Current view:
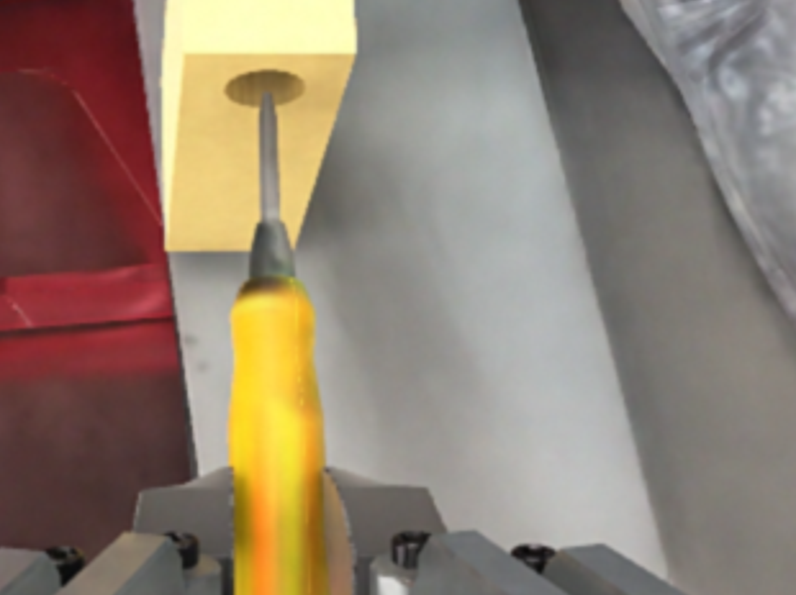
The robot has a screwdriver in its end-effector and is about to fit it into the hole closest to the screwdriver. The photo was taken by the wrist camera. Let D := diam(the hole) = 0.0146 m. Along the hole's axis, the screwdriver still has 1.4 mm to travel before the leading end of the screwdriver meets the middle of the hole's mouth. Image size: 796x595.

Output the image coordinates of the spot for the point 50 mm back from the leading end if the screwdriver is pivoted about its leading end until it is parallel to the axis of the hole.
[280, 363]

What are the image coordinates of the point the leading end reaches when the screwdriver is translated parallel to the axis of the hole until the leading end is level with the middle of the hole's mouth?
[266, 86]

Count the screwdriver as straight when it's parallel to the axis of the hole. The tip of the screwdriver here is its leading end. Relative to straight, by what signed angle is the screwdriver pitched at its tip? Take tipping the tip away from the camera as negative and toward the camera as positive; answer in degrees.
-4°

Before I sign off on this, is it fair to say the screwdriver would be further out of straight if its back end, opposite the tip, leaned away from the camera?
No

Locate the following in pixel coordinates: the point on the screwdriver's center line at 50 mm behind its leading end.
[274, 355]

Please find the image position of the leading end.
[267, 93]

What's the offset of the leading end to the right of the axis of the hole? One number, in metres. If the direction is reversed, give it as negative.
0.000

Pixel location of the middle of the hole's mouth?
[265, 89]

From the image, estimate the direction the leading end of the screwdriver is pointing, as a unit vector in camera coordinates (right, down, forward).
[-0.01, -0.90, 0.44]

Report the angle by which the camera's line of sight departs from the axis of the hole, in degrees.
63°

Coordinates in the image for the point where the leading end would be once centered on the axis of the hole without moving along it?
[265, 96]

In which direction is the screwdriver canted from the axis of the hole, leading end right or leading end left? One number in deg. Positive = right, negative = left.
1

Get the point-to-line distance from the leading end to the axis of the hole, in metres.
0.001 m
